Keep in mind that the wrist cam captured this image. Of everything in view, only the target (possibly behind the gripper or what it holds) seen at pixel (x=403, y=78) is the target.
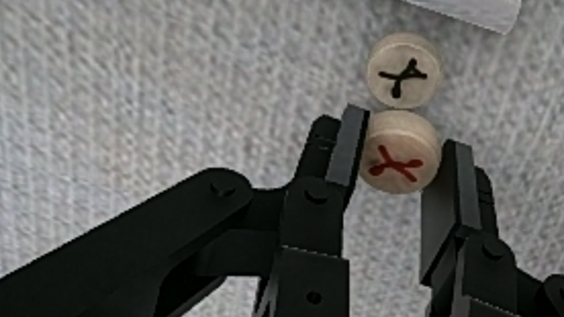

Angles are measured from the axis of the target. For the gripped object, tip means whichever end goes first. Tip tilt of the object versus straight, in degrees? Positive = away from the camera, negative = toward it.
-7°

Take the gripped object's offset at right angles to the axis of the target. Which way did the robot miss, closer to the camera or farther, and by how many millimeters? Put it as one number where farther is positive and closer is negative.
+8.5 mm

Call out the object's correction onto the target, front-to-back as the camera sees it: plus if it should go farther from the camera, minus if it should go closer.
-8.5 mm
